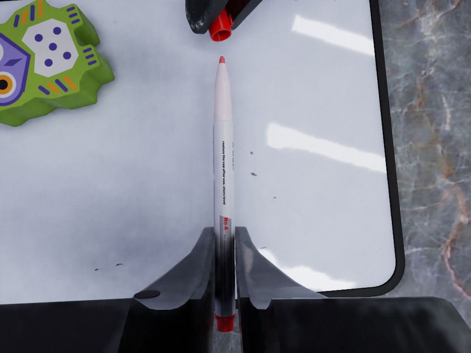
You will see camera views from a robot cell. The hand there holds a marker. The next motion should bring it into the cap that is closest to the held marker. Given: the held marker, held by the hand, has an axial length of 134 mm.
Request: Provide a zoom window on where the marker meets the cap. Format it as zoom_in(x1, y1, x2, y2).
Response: zoom_in(170, 10, 270, 110)
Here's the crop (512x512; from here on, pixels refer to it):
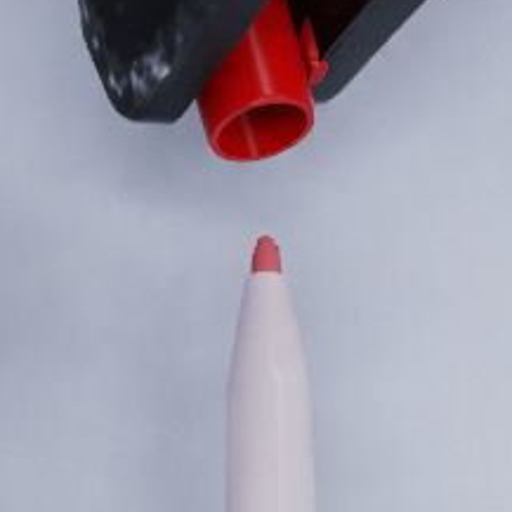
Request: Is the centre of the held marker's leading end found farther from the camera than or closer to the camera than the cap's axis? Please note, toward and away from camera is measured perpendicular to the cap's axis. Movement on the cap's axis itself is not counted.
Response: Farther
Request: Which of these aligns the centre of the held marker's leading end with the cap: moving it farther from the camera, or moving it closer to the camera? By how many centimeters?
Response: Closer, 0.2 cm
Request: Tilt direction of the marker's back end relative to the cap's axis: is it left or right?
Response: Left
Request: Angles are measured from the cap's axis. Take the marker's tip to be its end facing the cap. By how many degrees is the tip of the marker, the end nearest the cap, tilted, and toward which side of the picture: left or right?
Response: 14° to the right
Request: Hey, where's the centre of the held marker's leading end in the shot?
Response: (266, 236)
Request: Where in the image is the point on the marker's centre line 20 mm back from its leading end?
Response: (268, 444)
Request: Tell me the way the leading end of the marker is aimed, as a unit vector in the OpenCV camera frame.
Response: [-0.01, -1.00, 0.01]
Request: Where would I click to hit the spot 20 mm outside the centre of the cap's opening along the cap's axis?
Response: (317, 334)
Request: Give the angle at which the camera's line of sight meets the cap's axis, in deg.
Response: 62°
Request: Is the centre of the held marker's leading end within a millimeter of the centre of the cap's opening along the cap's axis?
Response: No
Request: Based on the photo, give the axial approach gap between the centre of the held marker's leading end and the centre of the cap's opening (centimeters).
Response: 0.9 cm
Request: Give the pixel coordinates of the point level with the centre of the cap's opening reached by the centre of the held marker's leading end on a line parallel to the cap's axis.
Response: (243, 150)
